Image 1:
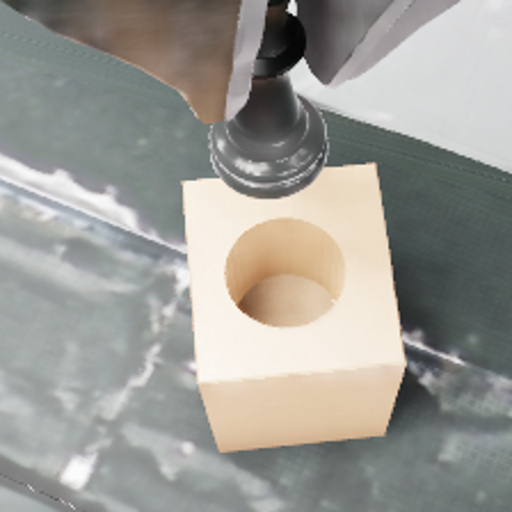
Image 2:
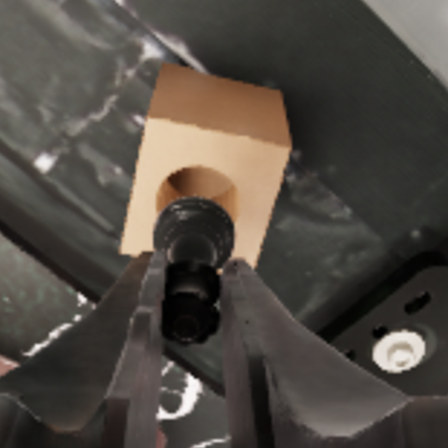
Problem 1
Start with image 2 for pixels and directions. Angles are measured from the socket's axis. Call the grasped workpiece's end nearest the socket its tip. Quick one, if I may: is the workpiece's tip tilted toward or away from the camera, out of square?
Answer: Away

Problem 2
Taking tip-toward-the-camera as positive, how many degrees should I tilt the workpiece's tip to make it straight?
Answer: 4 degrees

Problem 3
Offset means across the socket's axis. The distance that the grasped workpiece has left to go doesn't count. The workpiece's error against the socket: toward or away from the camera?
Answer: Toward
